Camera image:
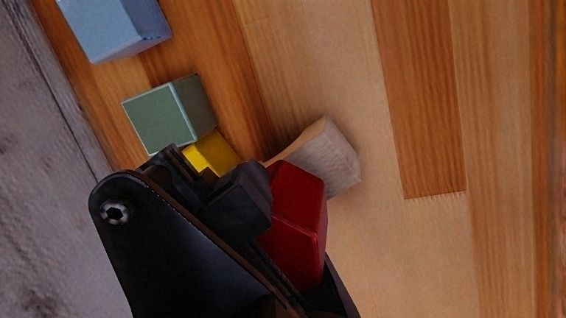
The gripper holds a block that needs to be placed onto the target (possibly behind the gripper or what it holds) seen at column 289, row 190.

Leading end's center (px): [285, 201]
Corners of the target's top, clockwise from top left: [223, 197], [323, 130], [361, 181], [260, 239]
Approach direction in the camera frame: [0.18, -0.39, 0.91]
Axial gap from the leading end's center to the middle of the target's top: 8 mm
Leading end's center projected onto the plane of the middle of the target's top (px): [287, 193]

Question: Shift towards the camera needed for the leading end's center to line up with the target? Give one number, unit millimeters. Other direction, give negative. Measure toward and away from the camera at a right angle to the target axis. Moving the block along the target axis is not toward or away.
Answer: 2

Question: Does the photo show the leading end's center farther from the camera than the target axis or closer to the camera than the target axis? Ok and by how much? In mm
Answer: 2 mm farther

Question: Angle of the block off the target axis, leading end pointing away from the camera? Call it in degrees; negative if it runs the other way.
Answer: 1

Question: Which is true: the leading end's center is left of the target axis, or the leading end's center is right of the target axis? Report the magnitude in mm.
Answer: 0 mm
